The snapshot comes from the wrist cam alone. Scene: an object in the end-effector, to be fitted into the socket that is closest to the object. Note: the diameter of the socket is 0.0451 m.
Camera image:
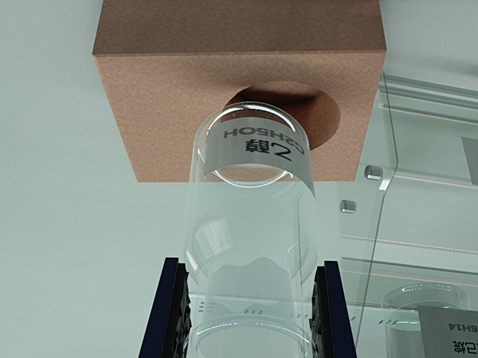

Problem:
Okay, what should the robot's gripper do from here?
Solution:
Tilt the object's rear end 15° away from the camera, pivoting on its leading end. Shift the object 11.0 mm right and 8.0 mm towards the camera. Then guide it straight in.
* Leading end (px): (250, 146)
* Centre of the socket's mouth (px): (279, 122)
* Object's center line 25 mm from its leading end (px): (250, 192)
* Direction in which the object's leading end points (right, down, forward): [0.02, -0.68, 0.73]
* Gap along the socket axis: 5.3 mm
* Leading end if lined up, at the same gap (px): (279, 133)
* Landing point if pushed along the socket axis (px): (250, 135)
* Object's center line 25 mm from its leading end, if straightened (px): (250, 203)
